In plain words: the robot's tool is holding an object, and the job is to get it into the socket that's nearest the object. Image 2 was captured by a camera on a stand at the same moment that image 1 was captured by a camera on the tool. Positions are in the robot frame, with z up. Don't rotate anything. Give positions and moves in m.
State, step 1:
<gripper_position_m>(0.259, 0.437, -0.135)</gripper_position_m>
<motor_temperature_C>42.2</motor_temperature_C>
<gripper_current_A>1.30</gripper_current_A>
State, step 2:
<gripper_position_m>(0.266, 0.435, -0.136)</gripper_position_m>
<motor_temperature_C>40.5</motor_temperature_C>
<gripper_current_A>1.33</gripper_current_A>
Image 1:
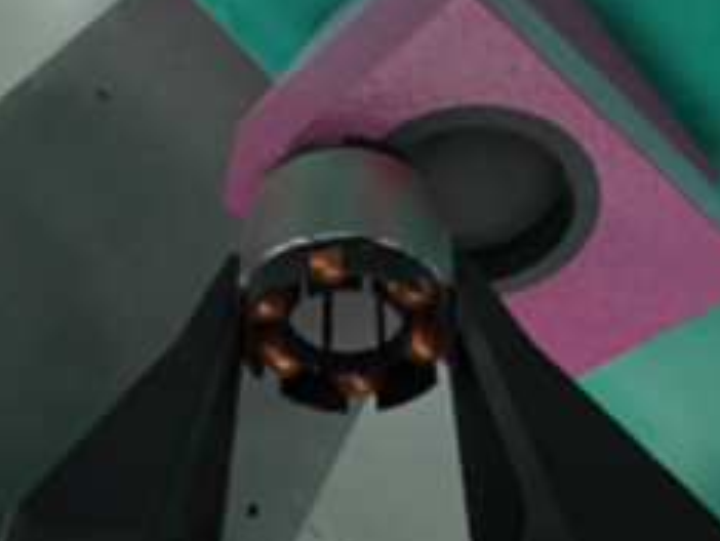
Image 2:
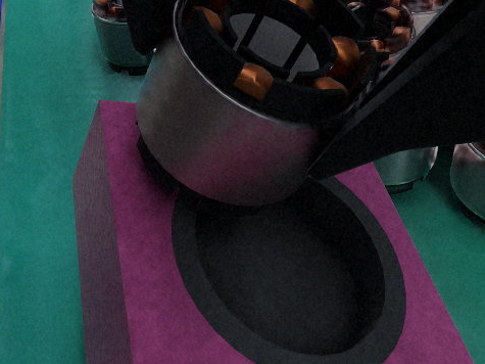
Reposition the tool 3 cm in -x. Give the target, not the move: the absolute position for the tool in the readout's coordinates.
(0.236, 0.435, -0.136)
